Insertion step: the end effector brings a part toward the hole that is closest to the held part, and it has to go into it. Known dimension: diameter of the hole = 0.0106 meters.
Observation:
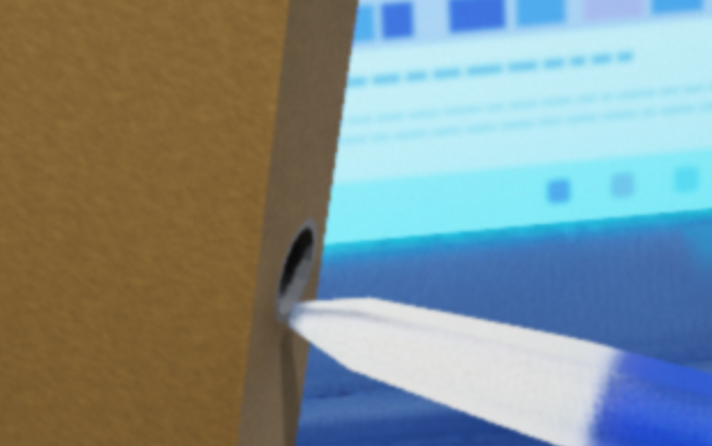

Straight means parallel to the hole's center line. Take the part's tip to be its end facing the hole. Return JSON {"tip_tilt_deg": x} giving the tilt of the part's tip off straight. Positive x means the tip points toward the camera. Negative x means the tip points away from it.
{"tip_tilt_deg": -2}

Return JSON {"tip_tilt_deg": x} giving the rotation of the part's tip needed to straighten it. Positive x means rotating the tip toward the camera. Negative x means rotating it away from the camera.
{"tip_tilt_deg": 2}

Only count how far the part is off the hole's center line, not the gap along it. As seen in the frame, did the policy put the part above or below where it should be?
Below

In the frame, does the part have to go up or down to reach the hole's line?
It has to go up in the frame.
